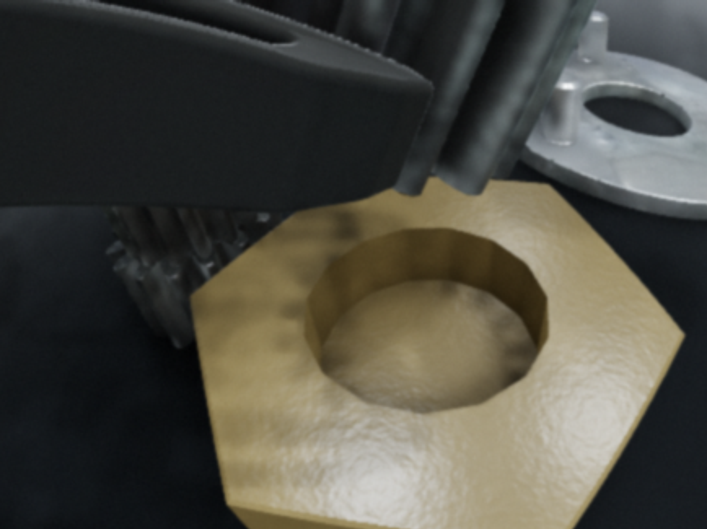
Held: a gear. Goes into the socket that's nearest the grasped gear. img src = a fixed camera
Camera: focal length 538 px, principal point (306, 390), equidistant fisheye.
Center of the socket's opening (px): (425, 306)
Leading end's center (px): (343, 100)
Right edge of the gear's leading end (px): (503, 150)
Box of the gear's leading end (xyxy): [163, 42, 506, 198]
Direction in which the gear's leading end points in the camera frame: [-0.23, 0.59, 0.77]
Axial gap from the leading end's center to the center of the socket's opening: 43.3 mm
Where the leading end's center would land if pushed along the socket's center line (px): (383, 332)

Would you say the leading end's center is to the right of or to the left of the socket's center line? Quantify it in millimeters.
Left, 7.8 mm

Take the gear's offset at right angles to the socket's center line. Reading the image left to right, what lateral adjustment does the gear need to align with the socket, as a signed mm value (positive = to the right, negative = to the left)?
+7.8 mm

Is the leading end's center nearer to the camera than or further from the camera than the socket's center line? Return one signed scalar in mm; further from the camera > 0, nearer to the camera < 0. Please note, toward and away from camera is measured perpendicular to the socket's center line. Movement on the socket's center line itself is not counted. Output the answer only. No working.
-5.2

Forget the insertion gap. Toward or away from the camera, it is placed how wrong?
Too much toward the camera

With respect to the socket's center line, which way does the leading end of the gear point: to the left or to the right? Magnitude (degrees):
Left, 25°

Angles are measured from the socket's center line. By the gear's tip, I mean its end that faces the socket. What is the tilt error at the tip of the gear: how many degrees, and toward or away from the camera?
4° toward the camera

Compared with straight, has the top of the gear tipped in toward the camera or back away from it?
It has tipped 4 degrees back away from the camera.
